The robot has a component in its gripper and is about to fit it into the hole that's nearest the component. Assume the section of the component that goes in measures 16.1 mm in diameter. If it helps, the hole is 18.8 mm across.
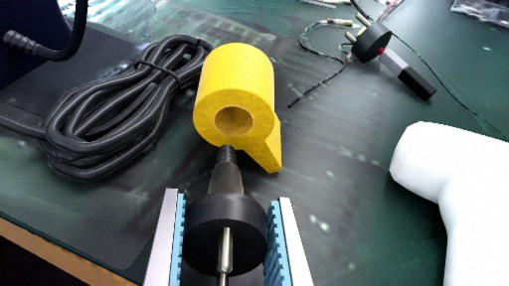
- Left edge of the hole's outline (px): (214, 119)
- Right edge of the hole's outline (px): (252, 123)
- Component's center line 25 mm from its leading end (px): (226, 179)
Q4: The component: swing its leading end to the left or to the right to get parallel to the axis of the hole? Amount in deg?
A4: Right, 2.7°
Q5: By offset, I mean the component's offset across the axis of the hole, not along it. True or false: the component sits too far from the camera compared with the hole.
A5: True
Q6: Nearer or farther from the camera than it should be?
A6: farther
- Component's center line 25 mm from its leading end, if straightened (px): (222, 186)
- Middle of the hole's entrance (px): (233, 121)
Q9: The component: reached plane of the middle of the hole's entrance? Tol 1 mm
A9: No
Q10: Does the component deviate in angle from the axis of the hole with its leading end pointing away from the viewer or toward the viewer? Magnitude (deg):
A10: Away, 10.0°
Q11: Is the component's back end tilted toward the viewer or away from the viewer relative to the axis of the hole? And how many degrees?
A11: Toward, 10.0°
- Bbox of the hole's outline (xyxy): [214, 106, 252, 135]
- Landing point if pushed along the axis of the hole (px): (227, 138)
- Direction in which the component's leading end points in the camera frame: [-0.04, -0.57, 0.82]
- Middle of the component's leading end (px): (226, 147)
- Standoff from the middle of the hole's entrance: 7 mm
